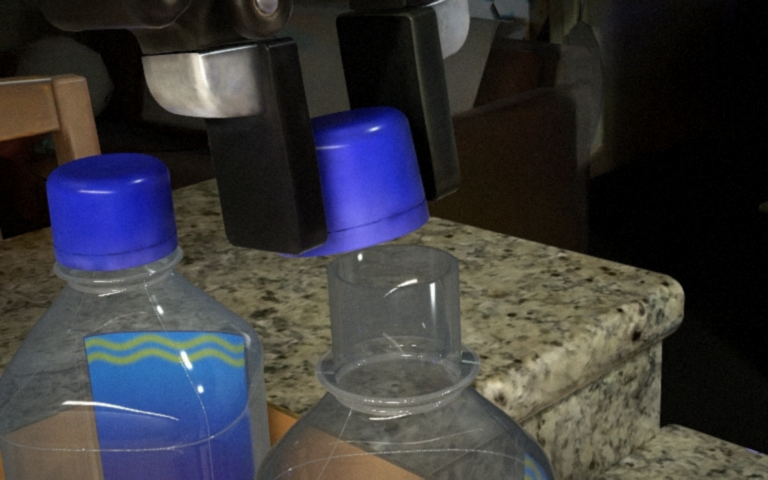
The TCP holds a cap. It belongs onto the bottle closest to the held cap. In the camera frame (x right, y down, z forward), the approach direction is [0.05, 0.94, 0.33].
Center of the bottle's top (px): (392, 266)
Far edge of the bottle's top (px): (390, 244)
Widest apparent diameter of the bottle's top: 132 px
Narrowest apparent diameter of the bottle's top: 46 px
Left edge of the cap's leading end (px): (274, 250)
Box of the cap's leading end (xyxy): [275, 211, 430, 257]
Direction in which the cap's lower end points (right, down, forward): [0.21, 0.96, 0.21]
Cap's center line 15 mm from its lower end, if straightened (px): (347, 158)
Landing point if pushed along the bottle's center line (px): (353, 261)

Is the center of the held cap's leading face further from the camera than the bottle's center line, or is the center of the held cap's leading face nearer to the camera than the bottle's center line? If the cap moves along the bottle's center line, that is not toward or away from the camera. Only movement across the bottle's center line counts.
Further

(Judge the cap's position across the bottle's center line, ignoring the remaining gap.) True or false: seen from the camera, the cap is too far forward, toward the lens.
False

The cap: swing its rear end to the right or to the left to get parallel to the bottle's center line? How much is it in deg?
9 degrees right

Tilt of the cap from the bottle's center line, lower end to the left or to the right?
Right

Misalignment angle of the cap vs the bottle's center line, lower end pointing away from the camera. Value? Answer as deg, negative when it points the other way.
-7

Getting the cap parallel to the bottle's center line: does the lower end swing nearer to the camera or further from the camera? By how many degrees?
7 degrees further
